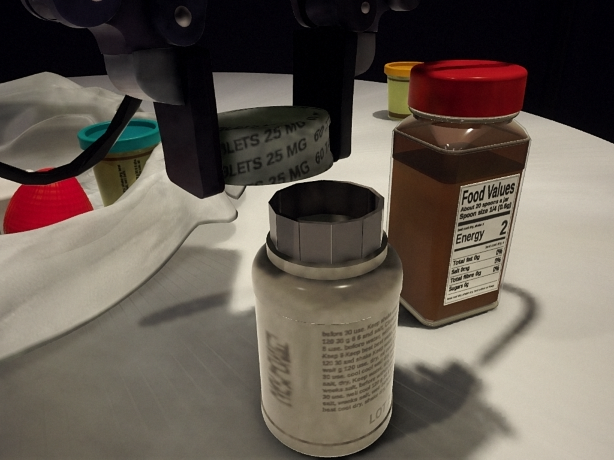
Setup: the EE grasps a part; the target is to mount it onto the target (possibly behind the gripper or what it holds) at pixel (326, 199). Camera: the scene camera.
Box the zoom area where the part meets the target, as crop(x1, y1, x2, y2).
crop(100, 0, 440, 340)
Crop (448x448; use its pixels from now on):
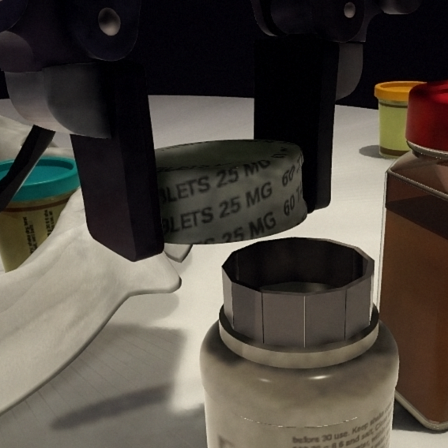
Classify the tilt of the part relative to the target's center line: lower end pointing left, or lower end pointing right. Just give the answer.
right
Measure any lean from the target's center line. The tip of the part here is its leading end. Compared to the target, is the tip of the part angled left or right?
Right.
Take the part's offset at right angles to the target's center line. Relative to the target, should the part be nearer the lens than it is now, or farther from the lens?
Nearer
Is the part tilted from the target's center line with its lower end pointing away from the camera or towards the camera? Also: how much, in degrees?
towards, 5 degrees
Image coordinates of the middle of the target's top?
(298, 262)
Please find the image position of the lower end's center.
(221, 218)
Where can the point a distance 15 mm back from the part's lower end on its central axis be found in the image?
(214, 152)
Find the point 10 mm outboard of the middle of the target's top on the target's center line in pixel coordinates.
(298, 219)
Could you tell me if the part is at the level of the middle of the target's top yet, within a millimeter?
no
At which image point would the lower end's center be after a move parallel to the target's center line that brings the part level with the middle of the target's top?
(222, 247)
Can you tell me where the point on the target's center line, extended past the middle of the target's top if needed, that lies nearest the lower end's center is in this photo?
(298, 232)
